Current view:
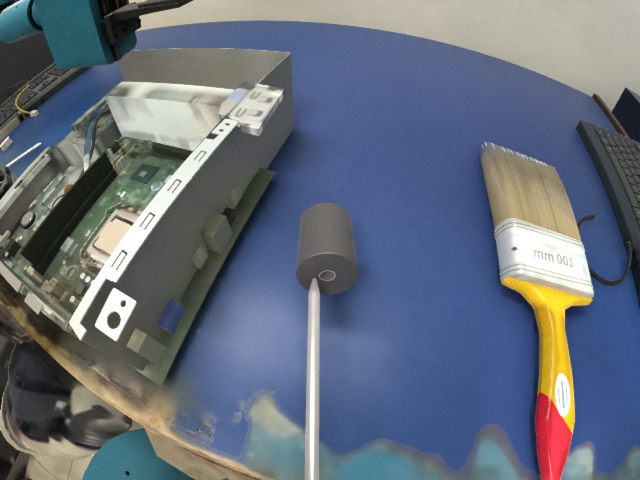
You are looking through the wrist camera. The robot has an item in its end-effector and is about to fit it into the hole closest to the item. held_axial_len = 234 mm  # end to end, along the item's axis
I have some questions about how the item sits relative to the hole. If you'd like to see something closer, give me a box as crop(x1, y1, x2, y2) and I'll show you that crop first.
crop(270, 240, 370, 340)
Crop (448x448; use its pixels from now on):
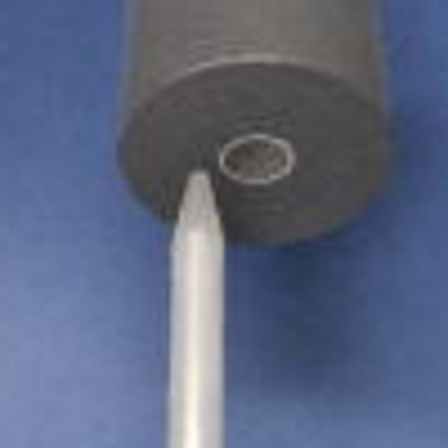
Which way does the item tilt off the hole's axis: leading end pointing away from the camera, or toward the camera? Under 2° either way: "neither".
Toward
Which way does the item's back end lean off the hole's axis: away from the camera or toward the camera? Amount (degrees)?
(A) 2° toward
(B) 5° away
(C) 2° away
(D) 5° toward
B
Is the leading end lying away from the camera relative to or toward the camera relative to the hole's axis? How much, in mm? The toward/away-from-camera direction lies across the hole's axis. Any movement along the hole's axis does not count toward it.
0.6 mm toward
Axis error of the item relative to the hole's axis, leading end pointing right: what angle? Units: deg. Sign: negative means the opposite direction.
+1
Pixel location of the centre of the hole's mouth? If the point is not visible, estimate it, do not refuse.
(256,159)
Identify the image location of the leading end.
(199,174)
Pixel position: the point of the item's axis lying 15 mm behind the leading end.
(196,272)
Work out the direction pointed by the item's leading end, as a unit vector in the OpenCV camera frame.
[0.01, -0.72, 0.69]
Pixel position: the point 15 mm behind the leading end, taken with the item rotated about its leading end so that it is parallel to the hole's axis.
(198,266)
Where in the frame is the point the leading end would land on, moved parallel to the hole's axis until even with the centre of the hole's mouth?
(199,157)
